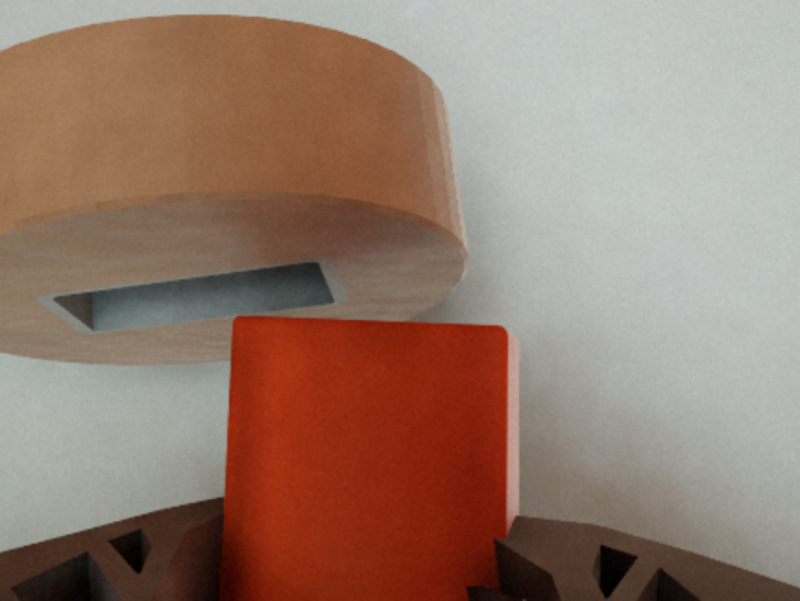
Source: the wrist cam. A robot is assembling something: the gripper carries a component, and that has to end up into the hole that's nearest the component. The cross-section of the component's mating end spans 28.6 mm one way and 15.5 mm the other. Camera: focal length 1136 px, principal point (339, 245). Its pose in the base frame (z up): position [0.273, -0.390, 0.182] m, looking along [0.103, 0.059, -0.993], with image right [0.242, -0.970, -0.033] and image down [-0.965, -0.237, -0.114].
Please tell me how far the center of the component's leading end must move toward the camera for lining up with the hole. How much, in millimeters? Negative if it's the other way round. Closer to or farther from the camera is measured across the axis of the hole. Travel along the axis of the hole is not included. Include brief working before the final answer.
Leading end at (379, 322), hole at (199, 299)
Gap along the axis ≈ 7.6 mm
Pushed straight in, it lands at (371, 255)
Its miss has a component of 29.3 px toward the camera
Scale that way ≈ 2.69 px/mm
Offset = 29.3 / 2.69 = 10.9 mm
=> -10.9
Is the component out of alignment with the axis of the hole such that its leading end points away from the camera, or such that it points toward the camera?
toward
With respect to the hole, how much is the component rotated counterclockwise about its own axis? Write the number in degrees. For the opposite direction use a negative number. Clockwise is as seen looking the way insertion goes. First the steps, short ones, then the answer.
Across its leading end, its midline runs from (252, 320) to (513, 324)
Matched to the hole, that would run from (247, 318) to (514, 326)
So it's rolled about 8° counterclockwise
=> 8
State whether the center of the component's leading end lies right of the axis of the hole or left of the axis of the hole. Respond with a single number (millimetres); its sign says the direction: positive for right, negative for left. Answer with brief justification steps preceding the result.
Leading end at (379, 322), hole at (199, 299)
Gap along the axis ≈ 7.6 mm
Pushed straight in, it lands at (371, 255)
Its miss has a component of 175.3 px right
Scale that way ≈ 8.88 px/mm
Offset = 175.3 / 8.88 = 19.7 mm
=> 19.7
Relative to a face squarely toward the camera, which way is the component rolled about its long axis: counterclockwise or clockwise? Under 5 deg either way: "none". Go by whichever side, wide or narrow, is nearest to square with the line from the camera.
counterclockwise
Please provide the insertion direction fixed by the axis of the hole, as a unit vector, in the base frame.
[0.92, 0.34, -0.21]
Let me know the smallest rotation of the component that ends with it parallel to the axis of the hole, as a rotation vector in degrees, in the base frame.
[-1, 9, 8]
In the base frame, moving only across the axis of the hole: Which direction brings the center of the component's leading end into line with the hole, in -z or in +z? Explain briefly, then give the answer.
Move right ≈ -19.7 mm, along [0.33, -0.94, -0.08]
Move away from the camera ≈ 10.9 mm, along [-0.23, 0.00, -0.97]
z: -19.7 × -0.08 + 10.9 × -0.97 = -9.0 mm
=> -z
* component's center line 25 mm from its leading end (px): (370, 564)
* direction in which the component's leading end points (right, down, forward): [0.04, -0.98, 0.17]
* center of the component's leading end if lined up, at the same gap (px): (203, 362)
